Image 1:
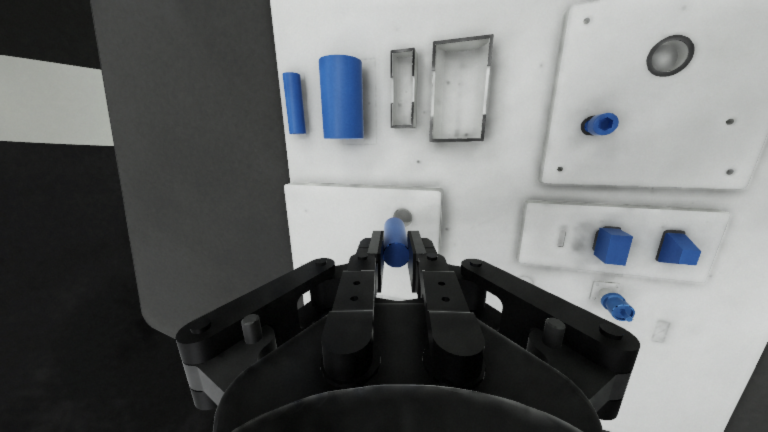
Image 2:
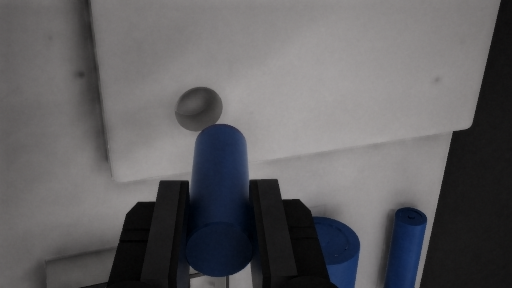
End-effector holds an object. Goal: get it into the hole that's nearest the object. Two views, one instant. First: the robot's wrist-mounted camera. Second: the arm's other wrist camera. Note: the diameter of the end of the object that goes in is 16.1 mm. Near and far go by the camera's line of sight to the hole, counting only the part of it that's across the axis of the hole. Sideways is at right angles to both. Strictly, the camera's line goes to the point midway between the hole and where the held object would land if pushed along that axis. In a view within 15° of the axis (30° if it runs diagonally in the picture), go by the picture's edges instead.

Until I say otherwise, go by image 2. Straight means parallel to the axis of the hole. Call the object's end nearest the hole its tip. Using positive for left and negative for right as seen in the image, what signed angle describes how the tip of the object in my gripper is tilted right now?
-13.4°
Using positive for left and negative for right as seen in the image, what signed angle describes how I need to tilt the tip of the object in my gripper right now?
13.4°
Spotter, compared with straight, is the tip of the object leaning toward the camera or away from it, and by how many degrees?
Away from the camera, 7.4°
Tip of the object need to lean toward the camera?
Yes
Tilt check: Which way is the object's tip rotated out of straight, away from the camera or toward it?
The tip is rotated 7.4° away from the camera.
